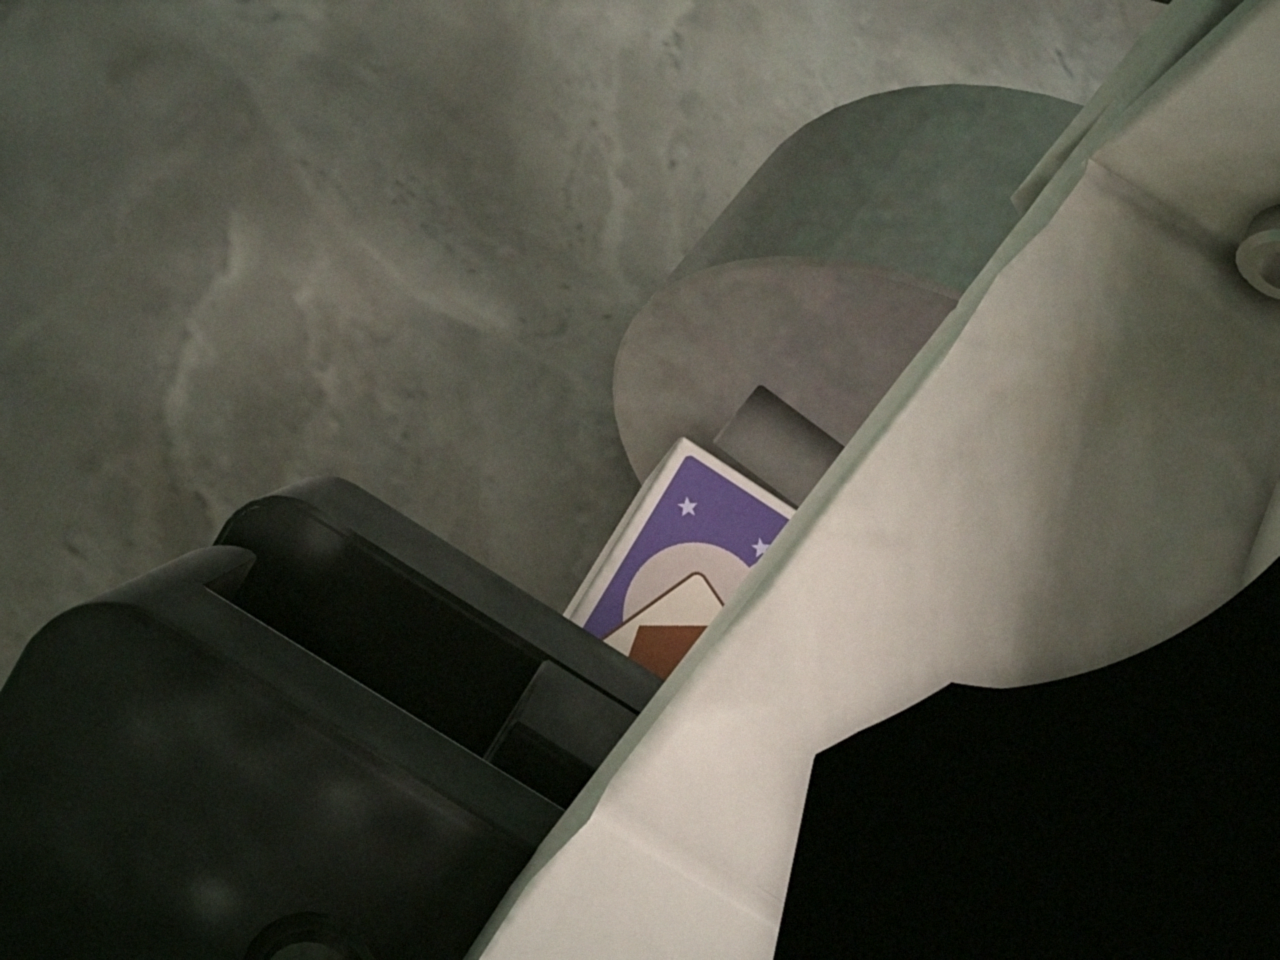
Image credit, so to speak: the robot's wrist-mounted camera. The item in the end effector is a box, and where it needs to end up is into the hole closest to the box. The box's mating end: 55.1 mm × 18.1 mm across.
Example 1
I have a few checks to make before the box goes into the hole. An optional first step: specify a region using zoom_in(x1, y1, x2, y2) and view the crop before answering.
zoom_in(540, 160, 1280, 900)
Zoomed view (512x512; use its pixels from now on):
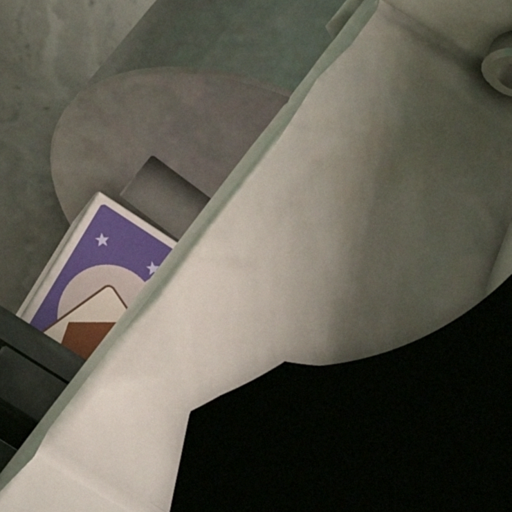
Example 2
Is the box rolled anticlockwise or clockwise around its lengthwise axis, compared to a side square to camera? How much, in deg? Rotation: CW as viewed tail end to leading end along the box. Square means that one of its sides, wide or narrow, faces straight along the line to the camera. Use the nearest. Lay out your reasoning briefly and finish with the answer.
Across its leading end, its midline runs from (86, 204) to (292, 339)
Square to the camera, that would run from (80, 217) to (305, 330)
So it's rolled about 13° clockwise
Answer: Clockwise, 13°
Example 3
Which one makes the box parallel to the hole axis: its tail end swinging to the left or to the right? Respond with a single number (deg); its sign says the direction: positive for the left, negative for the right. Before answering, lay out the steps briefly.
Leading end at (189, 272)
10 mm back along its center line: (171, 308)
If it were straight, that would be at (168, 306)
The difference has a component of 3.3 px to the right
At about 4.7 px/mm, that's 3.3 / 4.7 = 0.7 mm
Its tail end leans asin(0.7 / 10) = 4° that way, so its leading end points to the left
Answer: 4
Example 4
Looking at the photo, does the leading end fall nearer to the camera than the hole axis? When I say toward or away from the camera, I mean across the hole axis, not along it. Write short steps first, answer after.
Leading end at (189, 272), hole at (242, 256)
Gap along the axis ≈ 3.3 mm
Pushed straight in, it lands at (196, 261)
Its miss has a component of 27.6 px further from the camera
Scale that way ≈ 2.49 px/mm
Offset = 27.6 / 2.49 = 11.1 mm
Answer: No
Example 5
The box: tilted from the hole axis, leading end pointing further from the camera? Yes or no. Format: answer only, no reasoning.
No
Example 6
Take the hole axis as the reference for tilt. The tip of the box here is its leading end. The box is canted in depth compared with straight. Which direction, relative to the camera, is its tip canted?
Toward the camera
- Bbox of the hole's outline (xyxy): [118, 154, 378, 347]
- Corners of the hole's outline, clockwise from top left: (152, 154), (378, 324), (322, 347), (118, 194)
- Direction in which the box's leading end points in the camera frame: [0.47, -0.75, 0.46]
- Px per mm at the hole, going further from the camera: 2.6
